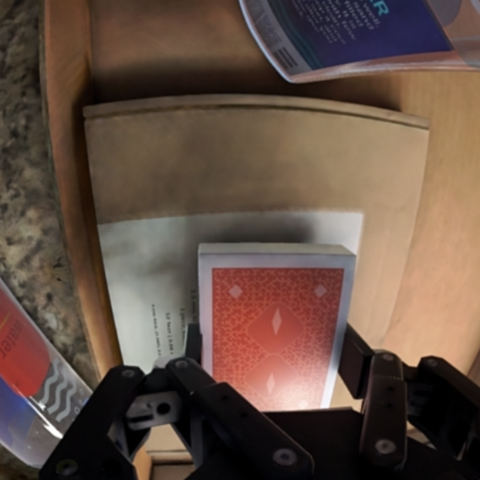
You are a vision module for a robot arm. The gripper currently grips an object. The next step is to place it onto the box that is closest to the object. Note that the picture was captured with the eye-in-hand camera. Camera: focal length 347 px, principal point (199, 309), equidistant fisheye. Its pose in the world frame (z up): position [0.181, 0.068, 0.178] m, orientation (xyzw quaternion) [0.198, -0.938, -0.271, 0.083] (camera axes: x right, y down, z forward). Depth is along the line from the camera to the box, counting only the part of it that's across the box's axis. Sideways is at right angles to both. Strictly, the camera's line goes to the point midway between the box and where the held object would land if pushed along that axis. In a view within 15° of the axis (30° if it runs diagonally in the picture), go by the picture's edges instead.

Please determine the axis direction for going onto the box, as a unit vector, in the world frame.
[0.00, 0.00, -1.00]

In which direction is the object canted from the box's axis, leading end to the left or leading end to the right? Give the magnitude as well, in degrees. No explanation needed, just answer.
0.5° right

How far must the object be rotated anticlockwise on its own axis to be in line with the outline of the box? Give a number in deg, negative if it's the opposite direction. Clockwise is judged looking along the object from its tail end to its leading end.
1.0

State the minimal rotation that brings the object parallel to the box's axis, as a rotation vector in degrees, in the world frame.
[-6, -7, 0]

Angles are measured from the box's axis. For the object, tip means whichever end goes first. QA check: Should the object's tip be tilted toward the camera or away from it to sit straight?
The tip should be tilted 9.5° toward the camera.

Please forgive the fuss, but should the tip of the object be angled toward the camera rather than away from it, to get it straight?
Yes

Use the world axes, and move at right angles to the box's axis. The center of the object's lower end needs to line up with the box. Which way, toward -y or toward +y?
+y

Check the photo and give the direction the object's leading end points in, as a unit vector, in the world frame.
[-0.13, 0.11, -0.99]

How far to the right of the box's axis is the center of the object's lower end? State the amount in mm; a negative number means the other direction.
-0.6

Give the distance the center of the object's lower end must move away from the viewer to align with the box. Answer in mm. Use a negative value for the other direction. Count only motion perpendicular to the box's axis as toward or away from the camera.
7.6

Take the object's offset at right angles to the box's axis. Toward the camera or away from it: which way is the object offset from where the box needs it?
Toward

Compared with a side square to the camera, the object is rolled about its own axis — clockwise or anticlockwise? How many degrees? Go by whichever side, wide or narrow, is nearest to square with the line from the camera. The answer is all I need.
19.6° clockwise

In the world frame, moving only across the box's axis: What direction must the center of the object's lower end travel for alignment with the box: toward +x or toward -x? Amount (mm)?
5.9 mm -x

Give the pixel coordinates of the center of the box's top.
(266, 327)

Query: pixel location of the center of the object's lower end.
(267, 334)

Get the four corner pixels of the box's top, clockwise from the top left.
(81, 104), (432, 117), (348, 437), (146, 456)

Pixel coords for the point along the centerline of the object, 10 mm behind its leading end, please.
(270, 344)

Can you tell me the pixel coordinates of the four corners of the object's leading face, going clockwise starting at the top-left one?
(199, 242), (341, 244), (316, 404), (202, 407)

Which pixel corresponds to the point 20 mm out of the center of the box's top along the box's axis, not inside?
(274, 350)

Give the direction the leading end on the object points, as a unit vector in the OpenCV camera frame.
[0.02, -0.41, 0.91]

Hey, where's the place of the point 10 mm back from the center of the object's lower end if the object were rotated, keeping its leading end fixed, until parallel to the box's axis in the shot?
(271, 347)
